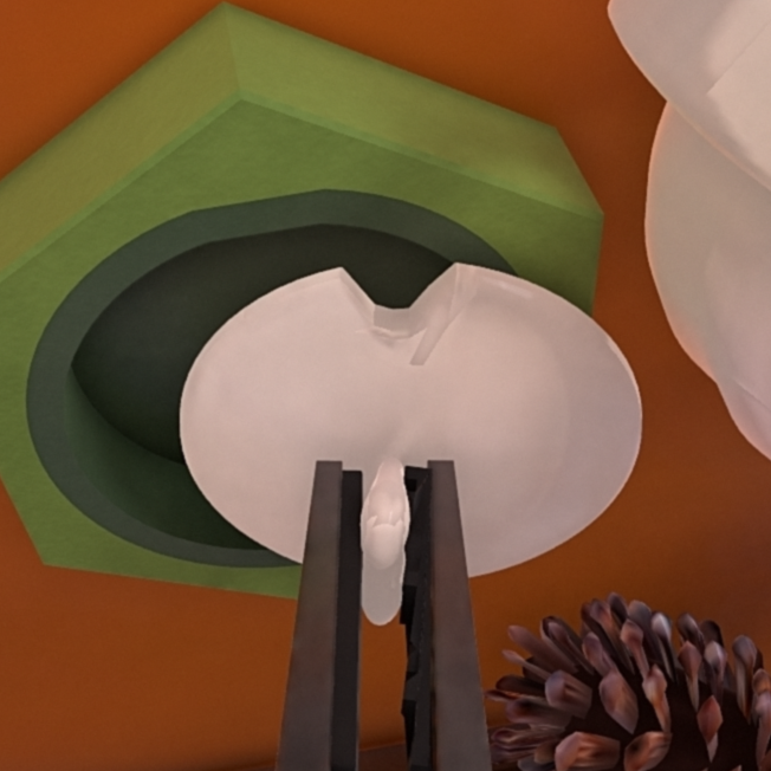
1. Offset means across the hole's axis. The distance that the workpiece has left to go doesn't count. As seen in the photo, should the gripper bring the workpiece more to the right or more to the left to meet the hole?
It should bring it more to the left.
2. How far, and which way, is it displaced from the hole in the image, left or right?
17.7 mm right
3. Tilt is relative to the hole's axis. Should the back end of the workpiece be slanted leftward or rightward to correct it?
It should be slanted rightward.
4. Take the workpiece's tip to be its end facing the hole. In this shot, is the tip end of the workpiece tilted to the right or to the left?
It's tilted to the right.
